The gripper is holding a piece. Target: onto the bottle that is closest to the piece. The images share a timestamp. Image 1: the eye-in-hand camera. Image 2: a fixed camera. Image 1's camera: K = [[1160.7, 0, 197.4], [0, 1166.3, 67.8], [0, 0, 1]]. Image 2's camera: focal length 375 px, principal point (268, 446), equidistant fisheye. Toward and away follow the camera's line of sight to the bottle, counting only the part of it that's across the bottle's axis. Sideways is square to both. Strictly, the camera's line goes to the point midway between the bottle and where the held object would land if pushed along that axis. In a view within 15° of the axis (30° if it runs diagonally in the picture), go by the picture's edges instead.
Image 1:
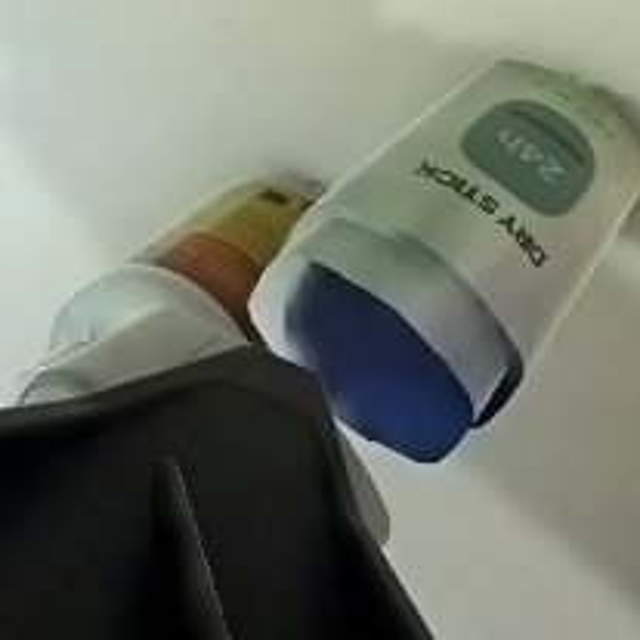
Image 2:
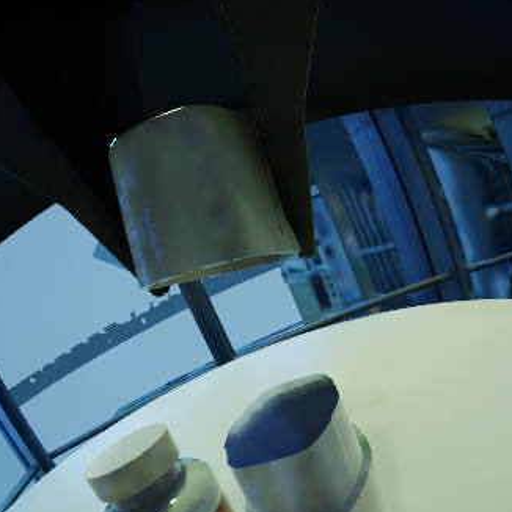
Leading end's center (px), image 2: (230, 268)
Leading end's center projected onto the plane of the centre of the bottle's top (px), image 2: (288, 404)
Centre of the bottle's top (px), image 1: (355, 358)

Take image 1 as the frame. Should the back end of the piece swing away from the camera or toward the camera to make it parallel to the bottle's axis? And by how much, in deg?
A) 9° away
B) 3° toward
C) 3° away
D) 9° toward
A
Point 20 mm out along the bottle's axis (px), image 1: (296, 424)
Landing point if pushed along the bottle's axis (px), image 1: (342, 342)

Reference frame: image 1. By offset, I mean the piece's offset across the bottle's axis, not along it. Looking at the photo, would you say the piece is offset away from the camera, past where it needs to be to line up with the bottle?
No
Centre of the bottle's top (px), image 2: (282, 411)
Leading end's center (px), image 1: (240, 450)
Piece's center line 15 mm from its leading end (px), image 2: (213, 200)
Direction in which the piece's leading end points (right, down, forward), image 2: [0.22, 0.88, 0.42]
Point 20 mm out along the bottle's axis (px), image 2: (246, 326)
